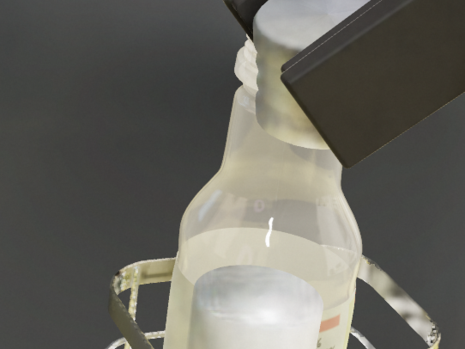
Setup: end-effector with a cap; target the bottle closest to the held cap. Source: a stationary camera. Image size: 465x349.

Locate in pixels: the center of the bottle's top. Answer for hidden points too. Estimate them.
[258, 296]
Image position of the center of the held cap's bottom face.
[328, 117]
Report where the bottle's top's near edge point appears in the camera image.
[252, 330]
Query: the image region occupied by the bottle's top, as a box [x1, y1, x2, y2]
[193, 265, 323, 331]
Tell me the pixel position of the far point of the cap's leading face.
[331, 83]
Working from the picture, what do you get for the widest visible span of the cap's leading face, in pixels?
145
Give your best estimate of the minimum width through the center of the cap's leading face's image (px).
69
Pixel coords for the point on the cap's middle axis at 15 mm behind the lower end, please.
[328, 48]
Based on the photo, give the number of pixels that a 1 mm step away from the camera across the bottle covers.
2.4
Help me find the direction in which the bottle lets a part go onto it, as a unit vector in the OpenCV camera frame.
[-0.12, 0.88, 0.46]
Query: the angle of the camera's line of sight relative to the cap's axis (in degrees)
62
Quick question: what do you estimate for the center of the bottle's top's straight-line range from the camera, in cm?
30.2 cm
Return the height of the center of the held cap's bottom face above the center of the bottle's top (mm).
37.8
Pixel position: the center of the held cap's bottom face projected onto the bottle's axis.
[284, 128]
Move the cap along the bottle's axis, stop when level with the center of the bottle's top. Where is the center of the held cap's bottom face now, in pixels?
[300, 281]
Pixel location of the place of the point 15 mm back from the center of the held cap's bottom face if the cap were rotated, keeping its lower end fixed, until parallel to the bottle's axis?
[340, 46]
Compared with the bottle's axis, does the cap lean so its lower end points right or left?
Right
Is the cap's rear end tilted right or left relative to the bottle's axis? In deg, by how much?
9° left
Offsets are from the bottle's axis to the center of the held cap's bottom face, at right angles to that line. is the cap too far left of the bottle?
no
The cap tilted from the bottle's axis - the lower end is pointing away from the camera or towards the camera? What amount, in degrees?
7° away
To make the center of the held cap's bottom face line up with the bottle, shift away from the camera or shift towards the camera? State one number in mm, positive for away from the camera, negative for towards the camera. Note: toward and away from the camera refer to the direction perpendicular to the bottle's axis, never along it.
-9.4
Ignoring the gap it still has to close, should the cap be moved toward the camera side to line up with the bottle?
Yes
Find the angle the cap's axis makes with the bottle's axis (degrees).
11
